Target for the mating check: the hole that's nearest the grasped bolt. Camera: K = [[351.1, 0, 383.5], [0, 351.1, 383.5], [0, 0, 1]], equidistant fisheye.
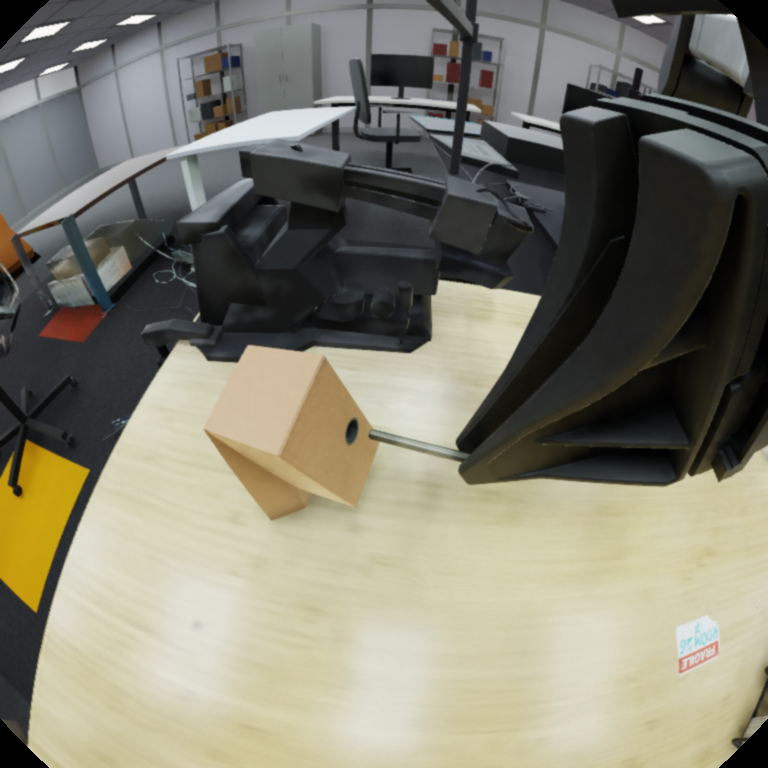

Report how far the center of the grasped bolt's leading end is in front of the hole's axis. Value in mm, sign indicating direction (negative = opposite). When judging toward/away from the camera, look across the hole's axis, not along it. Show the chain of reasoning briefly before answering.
Leading end at (369, 433), hole at (352, 431)
Gap along the axis ≈ 8.1 mm
Pushed straight in, it lands at (352, 429)
Its miss has a component of 0.2 px toward the viewer
Scale that way ≈ 1.03 px/mm
Offset = 0.2 / 1.03 = 0.2 mm
Final answer: 0.2
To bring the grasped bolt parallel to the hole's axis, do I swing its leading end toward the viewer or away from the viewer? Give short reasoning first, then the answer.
Leading end at (369, 433)
30 mm back along its center line: (441, 452)
If it were straight, that would be at (441, 449)
The difference has a component of 0.9 px away from the viewer
At about 0.47 px/mm, that's 0.9 / 0.47 = 1.9 mm
Its back end leans asin(1.9 / 30) = 4° that way, so its leading end points toward the viewer
Final answer: away
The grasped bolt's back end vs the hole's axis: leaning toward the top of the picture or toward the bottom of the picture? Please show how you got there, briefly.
Leading end at (369, 433)
30 mm back along its center line: (441, 452)
If it were straight, that would be at (441, 449)
The difference has a component of 2.7 px toward the bottom of the picture
At about 2.62 px/mm, that's 2.7 / 2.62 = 1.0 mm
Its back end leans asin(1.0 / 30) = 2° that way, so its leading end points toward the top of the picture
Final answer: down
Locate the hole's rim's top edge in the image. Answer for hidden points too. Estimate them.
(354, 419)
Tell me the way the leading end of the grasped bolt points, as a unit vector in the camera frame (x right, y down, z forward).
[-0.93, -0.20, 0.32]
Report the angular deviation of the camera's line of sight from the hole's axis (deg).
65
